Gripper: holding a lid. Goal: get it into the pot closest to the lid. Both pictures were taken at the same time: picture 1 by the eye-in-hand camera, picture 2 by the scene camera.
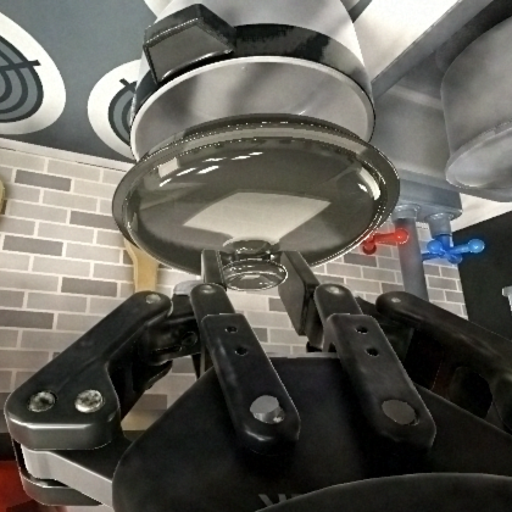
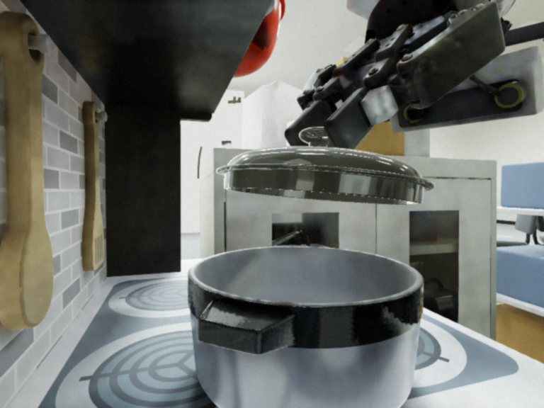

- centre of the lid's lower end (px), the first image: [247, 202]
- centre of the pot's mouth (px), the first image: [246, 151]
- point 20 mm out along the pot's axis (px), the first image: [247, 184]
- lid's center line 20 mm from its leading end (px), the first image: [249, 241]
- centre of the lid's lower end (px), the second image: [318, 197]
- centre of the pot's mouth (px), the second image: [301, 265]
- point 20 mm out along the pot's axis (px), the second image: [301, 230]
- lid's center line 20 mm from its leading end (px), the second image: [321, 164]
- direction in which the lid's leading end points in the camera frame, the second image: [-0.09, 1.00, 0.00]
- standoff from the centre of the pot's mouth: 38 mm
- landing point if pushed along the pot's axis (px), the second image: [317, 260]
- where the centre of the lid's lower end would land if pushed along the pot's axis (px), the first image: [245, 132]

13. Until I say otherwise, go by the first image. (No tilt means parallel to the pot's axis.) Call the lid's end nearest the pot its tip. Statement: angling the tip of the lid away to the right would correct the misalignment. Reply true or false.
true

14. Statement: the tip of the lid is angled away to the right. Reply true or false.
false

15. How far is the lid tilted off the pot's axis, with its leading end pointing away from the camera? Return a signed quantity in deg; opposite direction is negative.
5

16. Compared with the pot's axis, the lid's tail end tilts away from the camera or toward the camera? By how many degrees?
5° toward

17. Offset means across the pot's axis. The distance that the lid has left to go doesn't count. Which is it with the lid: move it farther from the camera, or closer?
Move it farther from the camera, 16 mm.

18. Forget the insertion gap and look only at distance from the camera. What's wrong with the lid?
Too close to the camera.
